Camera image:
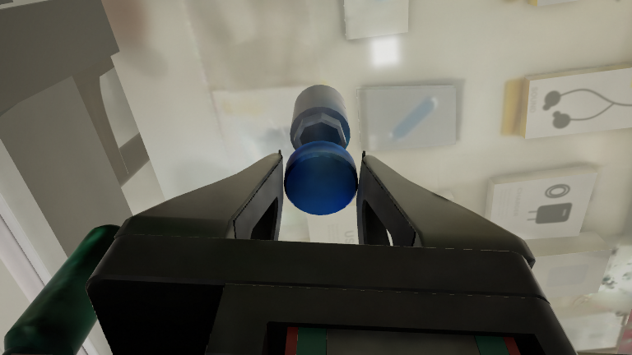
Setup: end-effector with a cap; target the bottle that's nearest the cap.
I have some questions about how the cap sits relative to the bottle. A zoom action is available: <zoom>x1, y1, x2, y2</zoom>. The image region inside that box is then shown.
<zoom>210, 70, 370, 230</zoom>
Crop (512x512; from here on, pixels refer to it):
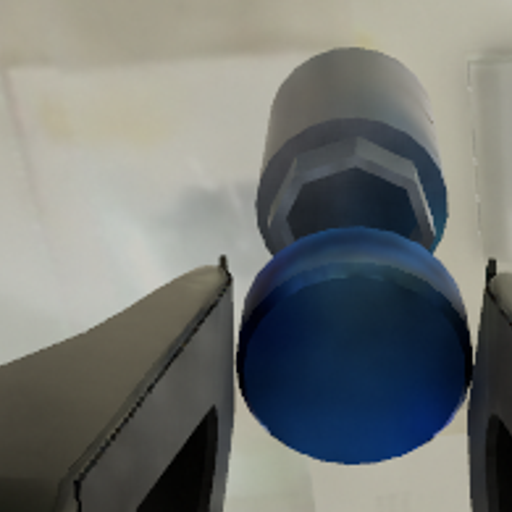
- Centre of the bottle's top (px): (352, 234)
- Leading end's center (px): (353, 329)
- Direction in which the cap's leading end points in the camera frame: [0.00, -0.51, 0.86]
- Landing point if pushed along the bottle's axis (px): (353, 263)
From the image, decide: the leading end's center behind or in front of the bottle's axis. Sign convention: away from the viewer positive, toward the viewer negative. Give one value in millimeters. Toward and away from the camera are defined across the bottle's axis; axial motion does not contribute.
4.0
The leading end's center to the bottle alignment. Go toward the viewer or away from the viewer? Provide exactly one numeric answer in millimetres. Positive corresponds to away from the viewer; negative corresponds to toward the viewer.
-4.0
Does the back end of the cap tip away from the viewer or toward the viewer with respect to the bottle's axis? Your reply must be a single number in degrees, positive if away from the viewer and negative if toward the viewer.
1.4
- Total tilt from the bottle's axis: 1.5°
